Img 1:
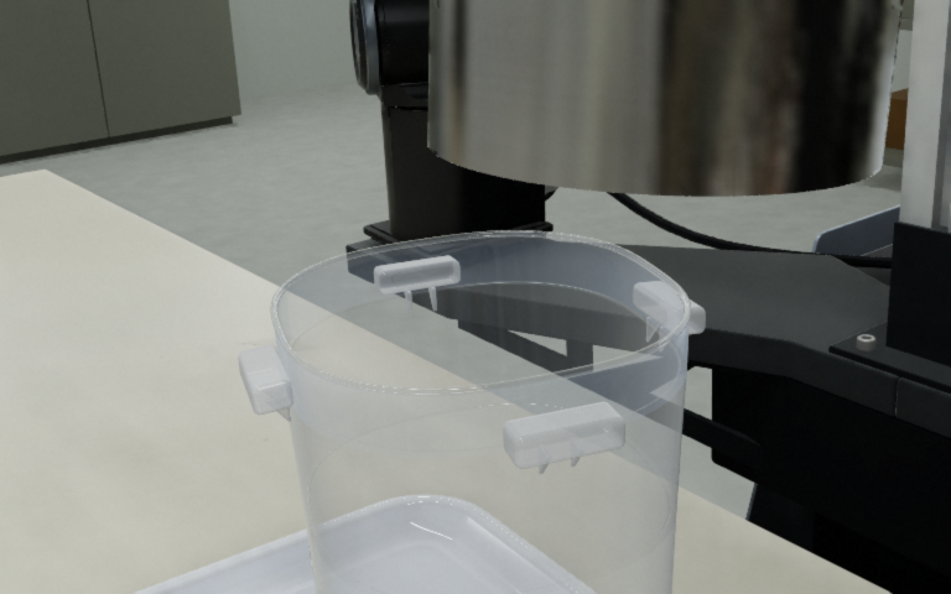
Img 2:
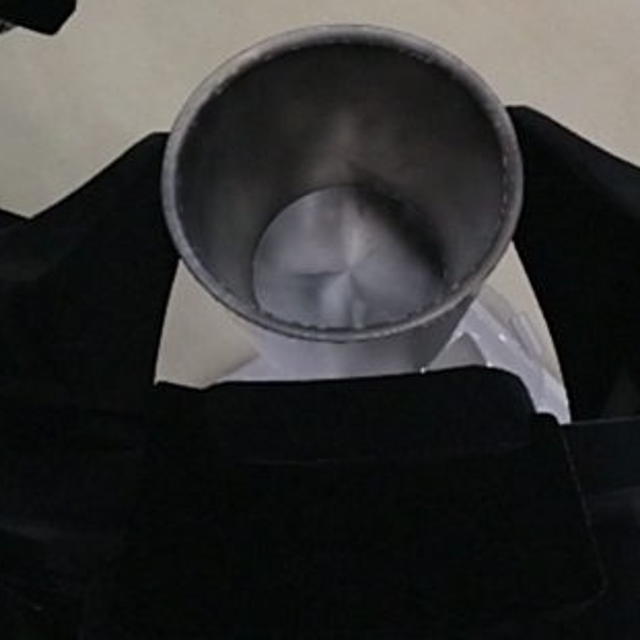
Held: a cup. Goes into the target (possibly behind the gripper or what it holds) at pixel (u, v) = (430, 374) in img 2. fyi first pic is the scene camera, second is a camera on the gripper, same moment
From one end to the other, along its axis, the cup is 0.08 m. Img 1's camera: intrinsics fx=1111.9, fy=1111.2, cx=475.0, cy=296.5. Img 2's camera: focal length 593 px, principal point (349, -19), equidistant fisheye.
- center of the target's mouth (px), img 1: (480, 297)
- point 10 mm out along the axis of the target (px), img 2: (435, 368)
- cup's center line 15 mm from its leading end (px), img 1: (655, 48)
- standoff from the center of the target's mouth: 34 mm
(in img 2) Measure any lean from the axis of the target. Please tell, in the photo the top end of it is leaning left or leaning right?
left
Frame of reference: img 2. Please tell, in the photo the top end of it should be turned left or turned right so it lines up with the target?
right
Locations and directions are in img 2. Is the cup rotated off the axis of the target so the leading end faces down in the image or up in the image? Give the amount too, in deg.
up, 3 degrees
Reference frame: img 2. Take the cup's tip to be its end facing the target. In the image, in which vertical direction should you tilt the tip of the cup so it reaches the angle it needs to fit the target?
Down
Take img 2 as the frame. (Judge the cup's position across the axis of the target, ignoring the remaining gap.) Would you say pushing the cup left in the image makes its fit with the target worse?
Yes
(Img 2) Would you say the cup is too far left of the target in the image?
Yes
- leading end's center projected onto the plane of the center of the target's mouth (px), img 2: (346, 314)
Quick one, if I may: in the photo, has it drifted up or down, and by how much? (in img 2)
Up, 23 mm
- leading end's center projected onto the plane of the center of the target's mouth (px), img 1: (645, 342)
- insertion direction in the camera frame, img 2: [-0.03, 0.75, 0.66]
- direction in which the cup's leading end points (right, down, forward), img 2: [0.02, 0.72, 0.69]
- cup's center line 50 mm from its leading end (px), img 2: (345, 221)
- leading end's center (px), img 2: (349, 283)
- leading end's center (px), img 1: (648, 145)
